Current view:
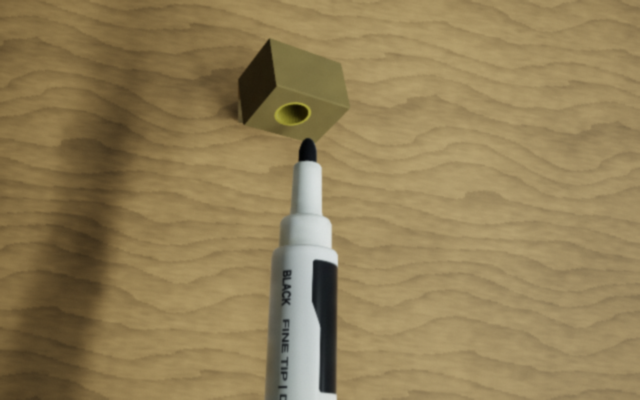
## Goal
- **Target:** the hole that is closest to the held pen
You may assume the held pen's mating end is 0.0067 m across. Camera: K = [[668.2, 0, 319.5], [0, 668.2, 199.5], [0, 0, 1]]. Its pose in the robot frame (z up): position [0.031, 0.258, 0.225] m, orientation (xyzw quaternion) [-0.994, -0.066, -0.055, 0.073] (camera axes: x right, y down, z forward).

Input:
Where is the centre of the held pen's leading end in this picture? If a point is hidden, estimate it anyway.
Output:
(308, 138)
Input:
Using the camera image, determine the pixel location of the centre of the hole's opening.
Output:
(292, 114)
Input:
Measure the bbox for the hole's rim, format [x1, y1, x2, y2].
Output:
[277, 104, 308, 123]
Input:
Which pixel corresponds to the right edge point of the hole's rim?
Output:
(308, 111)
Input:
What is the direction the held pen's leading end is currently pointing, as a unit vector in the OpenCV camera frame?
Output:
[0.02, -0.94, 0.34]
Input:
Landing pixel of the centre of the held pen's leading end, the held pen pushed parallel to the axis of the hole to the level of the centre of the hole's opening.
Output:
(304, 114)
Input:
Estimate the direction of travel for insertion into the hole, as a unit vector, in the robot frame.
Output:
[-0.21, 0.90, -0.39]
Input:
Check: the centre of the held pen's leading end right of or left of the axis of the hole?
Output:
Right
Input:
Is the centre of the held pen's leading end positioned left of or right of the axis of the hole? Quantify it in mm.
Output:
Right, 2.7 mm
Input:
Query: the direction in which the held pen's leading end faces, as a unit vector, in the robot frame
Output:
[-0.08, 0.98, -0.20]
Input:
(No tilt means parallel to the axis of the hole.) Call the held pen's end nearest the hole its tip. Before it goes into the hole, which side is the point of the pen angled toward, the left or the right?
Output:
It's angled toward the right.
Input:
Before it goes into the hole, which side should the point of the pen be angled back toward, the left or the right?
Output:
It should be angled back toward the left.
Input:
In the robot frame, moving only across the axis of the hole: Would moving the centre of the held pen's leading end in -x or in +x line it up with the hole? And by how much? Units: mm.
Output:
-x, 2.7 mm
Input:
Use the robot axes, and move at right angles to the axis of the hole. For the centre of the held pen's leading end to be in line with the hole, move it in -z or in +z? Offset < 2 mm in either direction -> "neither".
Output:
neither
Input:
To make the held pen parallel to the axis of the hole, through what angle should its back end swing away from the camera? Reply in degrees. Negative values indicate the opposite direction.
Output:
-10
